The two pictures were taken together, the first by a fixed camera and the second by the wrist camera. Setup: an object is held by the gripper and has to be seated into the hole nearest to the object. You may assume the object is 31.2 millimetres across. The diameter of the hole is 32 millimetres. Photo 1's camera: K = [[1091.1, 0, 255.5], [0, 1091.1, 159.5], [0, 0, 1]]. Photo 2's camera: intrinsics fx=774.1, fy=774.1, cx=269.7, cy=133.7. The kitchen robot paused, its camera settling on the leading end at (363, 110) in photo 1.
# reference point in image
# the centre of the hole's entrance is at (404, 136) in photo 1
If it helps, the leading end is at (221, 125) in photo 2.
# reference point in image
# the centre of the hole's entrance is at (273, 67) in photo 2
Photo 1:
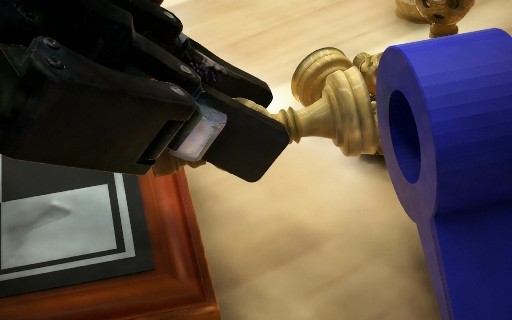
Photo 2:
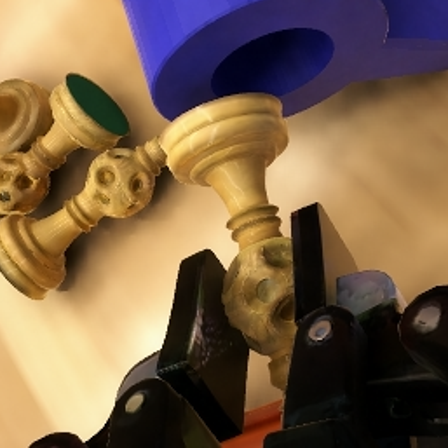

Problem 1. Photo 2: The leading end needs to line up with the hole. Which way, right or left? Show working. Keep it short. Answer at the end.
Leading end at (221, 125), hole at (273, 67)
Gap along the axis ≈ 8.8 mm
Pushed straight in, it lands at (210, 94)
Its miss has a component of 68.0 px left
Scale that way ≈ 4.03 px/mm
Offset = 68.0 / 4.03 = 16.9 mm
So: Right
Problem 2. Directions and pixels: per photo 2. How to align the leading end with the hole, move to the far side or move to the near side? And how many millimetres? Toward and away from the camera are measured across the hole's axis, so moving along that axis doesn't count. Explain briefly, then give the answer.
Photo 2: leading end at (221, 125), hole at (273, 67)
Photo 1: leading end at (363, 110), hole at (404, 136)
Let g be the gap along the axis, d the offset away from photo 2's camera, and s the offset to the right in photo 2
s ≈ -16.9 mm
In photo 2 it looks 8.3 mm out along the axis: 0.88 g + 0.48 d + 0.02 s = 8.3
In photo 1 it looks -11.6 mm across the axis (down is positive): 0.64 d + 0.77 s = -11.6
Solving: g = 8.6 mm, d = 2.2 mm
So: 2.2 mm to the near side
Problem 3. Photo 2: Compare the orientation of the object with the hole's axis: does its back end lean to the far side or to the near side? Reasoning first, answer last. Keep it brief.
Leading end at (221, 125)
50 mm back along its center line: (288, 322)
If it were straight, that would be at (288, 320)
The difference has a component of 3.0 px to the far side
At about 0.91 px/mm, that's 3.0 / 0.91 = 3.3 mm
Its back end leans asin(3.3 / 50) = 4° that way, so its leading end points to the near side
So: Far side
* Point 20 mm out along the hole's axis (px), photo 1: (346, 147)
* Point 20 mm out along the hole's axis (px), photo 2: (300, 137)
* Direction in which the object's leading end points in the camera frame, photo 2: [-0.32, -0.88, 0.35]
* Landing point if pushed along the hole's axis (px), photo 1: (387, 105)
